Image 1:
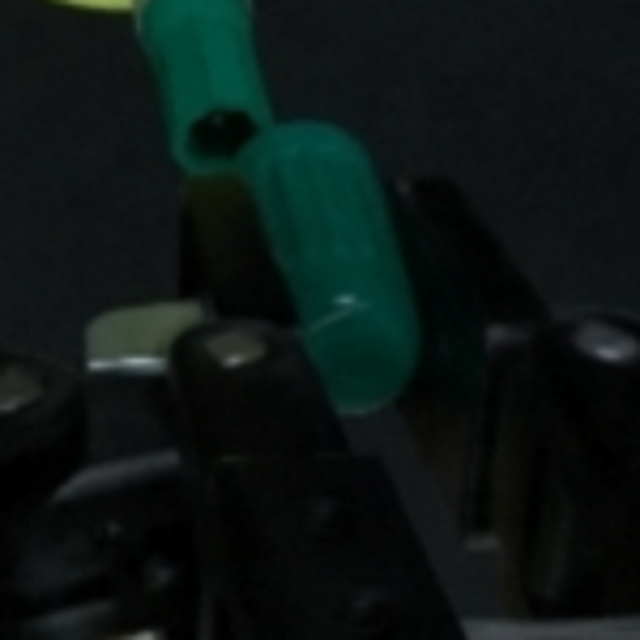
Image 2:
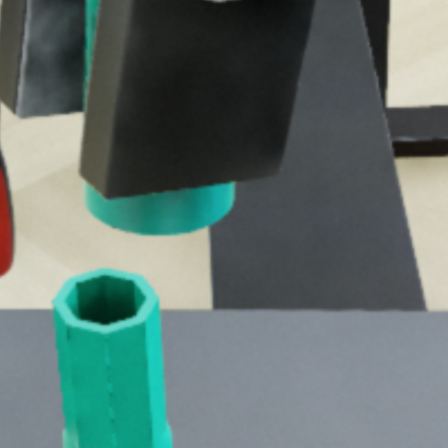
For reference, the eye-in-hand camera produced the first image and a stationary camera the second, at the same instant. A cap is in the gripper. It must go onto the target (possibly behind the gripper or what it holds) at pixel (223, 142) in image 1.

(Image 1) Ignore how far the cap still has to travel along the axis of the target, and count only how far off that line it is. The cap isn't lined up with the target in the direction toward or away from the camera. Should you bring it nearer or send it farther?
Farther
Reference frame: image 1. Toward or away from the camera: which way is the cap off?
Toward the camera
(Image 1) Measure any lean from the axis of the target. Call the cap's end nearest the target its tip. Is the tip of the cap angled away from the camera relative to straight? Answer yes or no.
yes
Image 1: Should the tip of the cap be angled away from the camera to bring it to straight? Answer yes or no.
no
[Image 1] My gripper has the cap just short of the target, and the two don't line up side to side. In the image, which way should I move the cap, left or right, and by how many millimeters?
Left, 7 mm
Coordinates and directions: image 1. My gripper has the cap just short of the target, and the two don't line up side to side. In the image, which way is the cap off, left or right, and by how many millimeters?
Right, 7 mm
